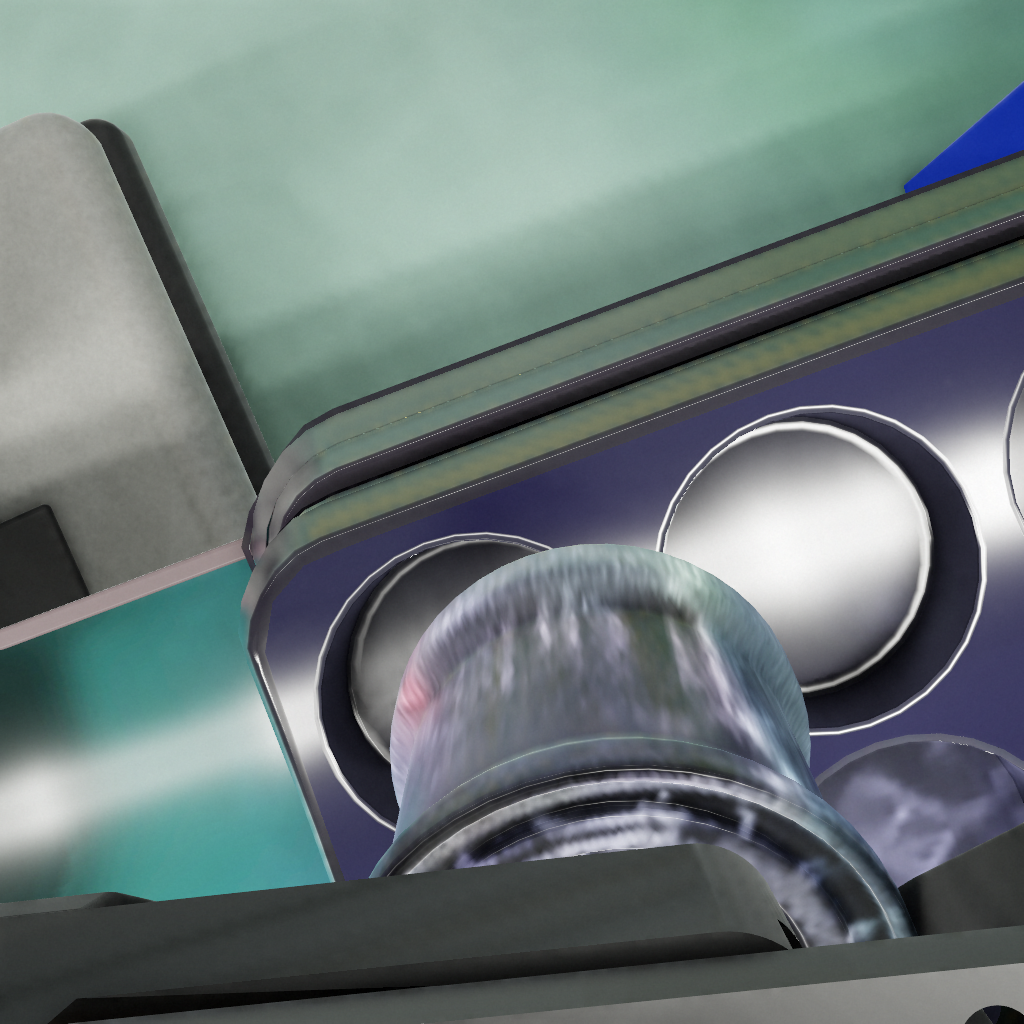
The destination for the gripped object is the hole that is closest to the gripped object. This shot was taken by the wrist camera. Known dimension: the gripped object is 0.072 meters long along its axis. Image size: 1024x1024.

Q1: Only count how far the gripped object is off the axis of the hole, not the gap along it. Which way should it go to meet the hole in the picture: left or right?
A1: Left
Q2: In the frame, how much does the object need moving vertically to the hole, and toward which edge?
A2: 7.8 mm, toward the bottom edge
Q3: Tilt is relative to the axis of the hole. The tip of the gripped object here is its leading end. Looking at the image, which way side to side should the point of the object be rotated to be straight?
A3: Right
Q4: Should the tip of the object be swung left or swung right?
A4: It should be swung right.
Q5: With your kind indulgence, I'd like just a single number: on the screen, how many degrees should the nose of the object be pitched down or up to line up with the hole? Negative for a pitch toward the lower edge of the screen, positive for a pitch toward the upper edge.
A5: -16.5°
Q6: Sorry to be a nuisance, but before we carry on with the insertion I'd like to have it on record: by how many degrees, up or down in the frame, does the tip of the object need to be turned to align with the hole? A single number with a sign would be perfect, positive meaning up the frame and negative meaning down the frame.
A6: -16.5°
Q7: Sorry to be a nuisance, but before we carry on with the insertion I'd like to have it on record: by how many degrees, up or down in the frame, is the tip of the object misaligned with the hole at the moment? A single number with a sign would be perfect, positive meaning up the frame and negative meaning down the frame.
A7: +16.5°
